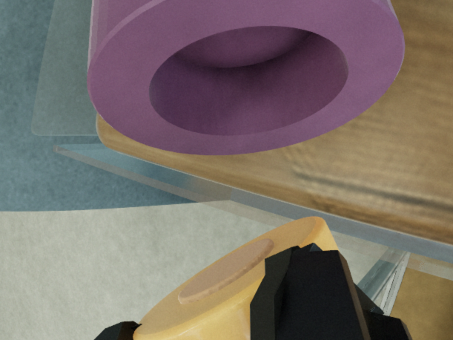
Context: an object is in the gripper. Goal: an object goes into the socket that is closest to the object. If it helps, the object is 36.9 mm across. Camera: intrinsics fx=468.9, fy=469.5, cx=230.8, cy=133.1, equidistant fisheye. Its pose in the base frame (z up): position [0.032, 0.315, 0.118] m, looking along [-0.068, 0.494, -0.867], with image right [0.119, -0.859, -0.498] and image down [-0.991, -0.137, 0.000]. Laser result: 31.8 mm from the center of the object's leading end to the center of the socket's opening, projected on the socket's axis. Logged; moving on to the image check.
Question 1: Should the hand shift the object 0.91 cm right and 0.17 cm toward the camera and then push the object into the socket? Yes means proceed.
No. Swing the object's rear end 25° left and 22° toward the camera, pivoting on its leading end. Then make that move, and push it straight in.

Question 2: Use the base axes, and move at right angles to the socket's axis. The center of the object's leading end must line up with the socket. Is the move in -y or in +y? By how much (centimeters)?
-y, 0.81 cm

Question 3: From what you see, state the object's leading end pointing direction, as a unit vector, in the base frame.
[0.77, 0.60, 0.21]

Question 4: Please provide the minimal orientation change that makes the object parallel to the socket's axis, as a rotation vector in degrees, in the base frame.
[-17, 26, -10]

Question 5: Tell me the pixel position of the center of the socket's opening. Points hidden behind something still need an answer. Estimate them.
(250, 90)

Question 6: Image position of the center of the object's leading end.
(221, 268)

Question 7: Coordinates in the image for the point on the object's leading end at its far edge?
(211, 256)

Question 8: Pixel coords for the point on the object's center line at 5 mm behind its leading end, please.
(237, 292)

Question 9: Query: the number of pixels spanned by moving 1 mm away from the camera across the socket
2.8

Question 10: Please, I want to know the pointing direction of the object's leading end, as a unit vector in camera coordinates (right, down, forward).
[-0.53, -0.85, 0.06]

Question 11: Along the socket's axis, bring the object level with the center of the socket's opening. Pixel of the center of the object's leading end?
(202, 100)

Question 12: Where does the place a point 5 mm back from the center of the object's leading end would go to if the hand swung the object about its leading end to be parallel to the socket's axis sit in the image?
(224, 297)
